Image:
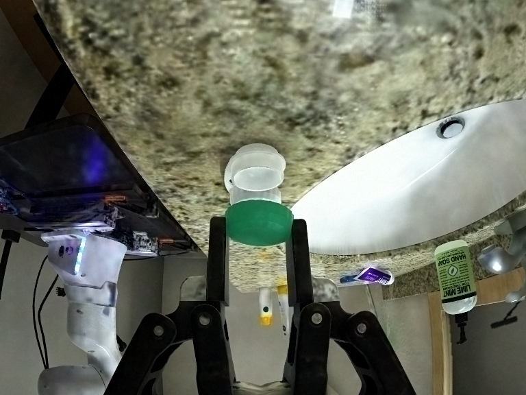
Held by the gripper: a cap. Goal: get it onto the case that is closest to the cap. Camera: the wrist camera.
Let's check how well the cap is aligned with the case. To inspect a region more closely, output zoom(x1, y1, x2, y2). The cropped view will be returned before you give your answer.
zoom(190, 100, 320, 230)
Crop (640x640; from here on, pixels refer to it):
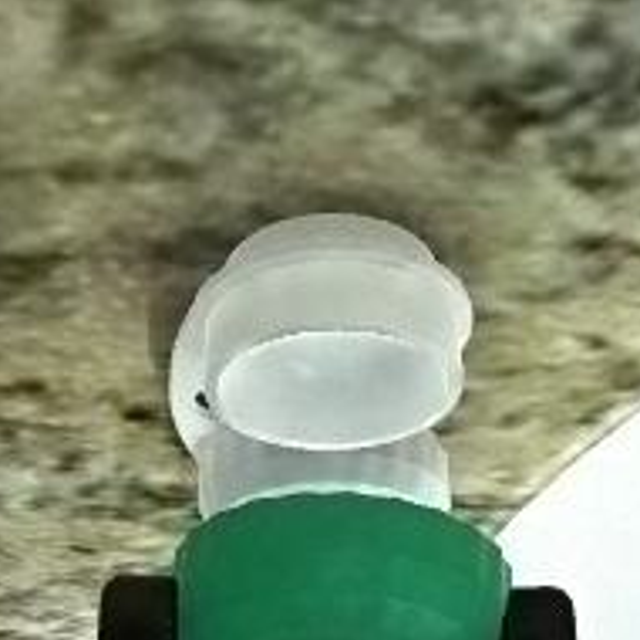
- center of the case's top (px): (333, 392)
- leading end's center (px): (342, 577)
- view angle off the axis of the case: 61.1°
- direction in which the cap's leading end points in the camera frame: [0.04, -0.85, 0.52]
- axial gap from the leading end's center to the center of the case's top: 22 mm
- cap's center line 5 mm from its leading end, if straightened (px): (344, 627)
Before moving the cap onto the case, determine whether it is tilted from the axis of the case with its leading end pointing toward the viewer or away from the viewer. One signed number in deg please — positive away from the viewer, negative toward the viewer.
6.4
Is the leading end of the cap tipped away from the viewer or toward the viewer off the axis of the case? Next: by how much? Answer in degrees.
away, 6.4°
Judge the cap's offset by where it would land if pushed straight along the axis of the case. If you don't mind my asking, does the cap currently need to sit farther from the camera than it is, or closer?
farther
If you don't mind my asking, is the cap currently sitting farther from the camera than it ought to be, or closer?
closer
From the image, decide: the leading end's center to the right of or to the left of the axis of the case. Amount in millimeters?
0 mm
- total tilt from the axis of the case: 7.6°
